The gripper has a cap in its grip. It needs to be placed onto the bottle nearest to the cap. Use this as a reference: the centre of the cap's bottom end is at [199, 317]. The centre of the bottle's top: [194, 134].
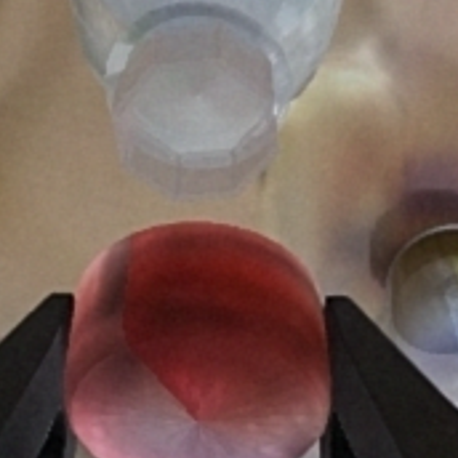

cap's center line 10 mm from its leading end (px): [198, 375]
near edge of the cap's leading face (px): [204, 220]
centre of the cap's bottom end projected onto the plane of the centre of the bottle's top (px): [204, 171]
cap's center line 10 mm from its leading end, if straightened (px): [197, 372]
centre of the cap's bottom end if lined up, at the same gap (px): [187, 275]
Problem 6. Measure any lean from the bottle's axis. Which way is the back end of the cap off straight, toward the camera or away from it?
Away from the camera, by 3°.
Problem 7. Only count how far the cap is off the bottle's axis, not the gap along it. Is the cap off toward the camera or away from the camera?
away from the camera
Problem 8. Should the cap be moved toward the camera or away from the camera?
toward the camera
